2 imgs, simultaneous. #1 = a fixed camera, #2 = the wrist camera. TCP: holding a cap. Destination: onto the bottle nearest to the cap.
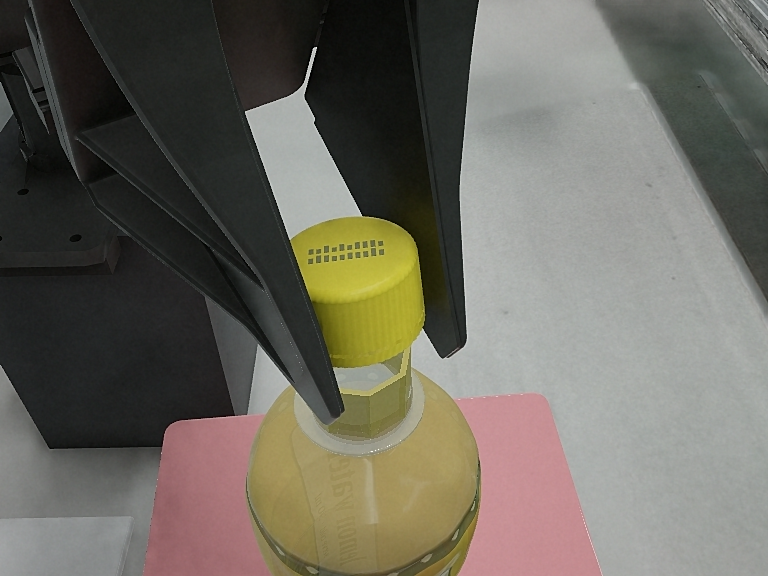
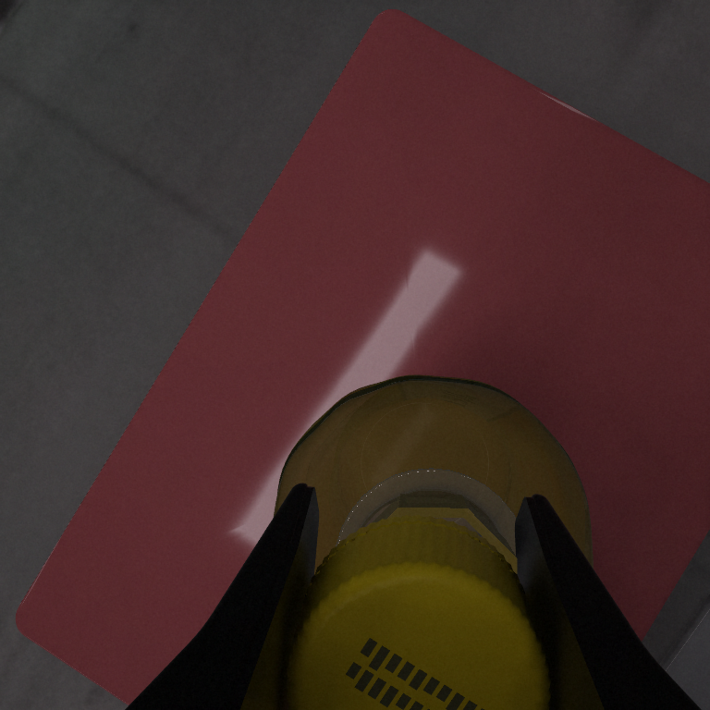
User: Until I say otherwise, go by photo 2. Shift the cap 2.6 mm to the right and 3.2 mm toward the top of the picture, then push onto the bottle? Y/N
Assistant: No. Tilt the cap's rear end 8 degrees toward the top of the picture, pivoting on its leading end. Then make that move, and push it straight on.
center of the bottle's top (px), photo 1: (356, 352)
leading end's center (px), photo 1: (357, 320)
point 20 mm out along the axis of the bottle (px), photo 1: (353, 291)
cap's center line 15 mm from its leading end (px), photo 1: (348, 269)
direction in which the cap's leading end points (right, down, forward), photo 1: [0.11, 0.79, 0.61]
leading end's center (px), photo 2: (415, 625)
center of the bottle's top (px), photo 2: (432, 591)
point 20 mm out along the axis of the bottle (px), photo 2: (435, 630)
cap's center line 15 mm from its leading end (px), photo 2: (416, 677)
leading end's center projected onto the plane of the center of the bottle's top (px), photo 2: (415, 613)
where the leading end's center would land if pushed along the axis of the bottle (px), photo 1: (358, 339)
